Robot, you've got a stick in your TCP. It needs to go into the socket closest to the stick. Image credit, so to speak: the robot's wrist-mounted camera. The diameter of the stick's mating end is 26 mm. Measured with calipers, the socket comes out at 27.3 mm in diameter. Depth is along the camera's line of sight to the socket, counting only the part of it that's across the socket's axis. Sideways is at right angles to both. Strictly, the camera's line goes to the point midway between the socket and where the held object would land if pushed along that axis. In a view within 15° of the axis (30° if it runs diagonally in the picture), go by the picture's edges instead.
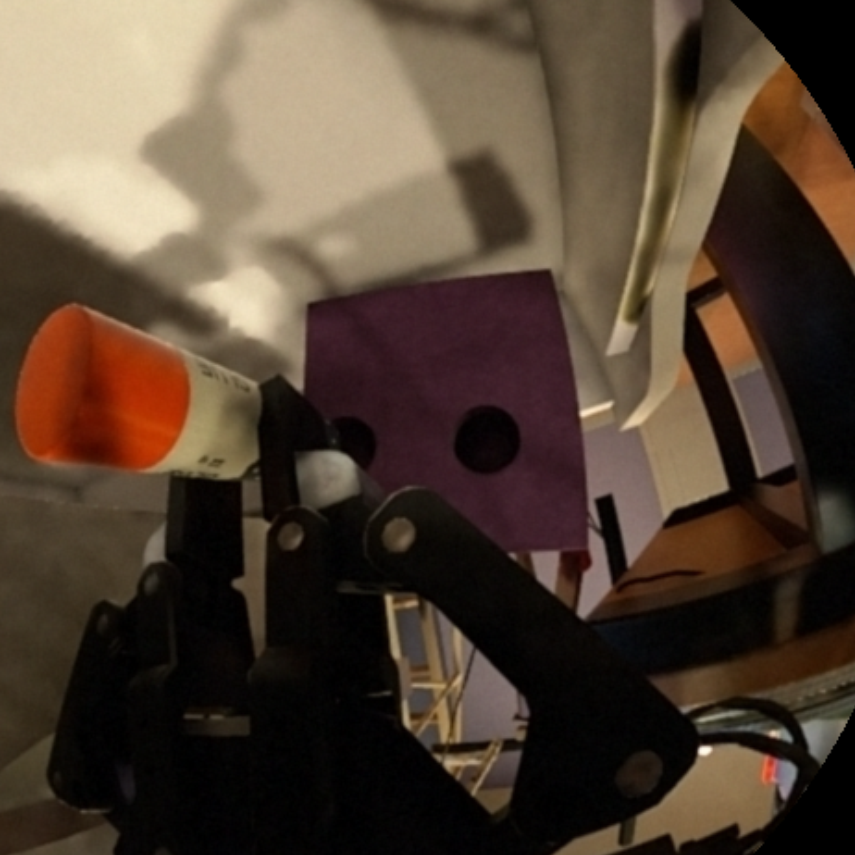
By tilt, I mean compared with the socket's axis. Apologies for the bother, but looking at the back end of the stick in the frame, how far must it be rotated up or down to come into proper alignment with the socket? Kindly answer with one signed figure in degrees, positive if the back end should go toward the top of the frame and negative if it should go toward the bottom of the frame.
+5°
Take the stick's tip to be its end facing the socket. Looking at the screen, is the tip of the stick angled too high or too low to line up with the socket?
Too high
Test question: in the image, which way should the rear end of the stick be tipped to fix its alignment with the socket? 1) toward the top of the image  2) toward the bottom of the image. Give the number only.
1
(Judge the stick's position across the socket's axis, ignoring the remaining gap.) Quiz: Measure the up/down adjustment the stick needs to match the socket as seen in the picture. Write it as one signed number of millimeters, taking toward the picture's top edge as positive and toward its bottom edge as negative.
+6.9 mm
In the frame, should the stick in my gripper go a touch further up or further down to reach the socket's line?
up
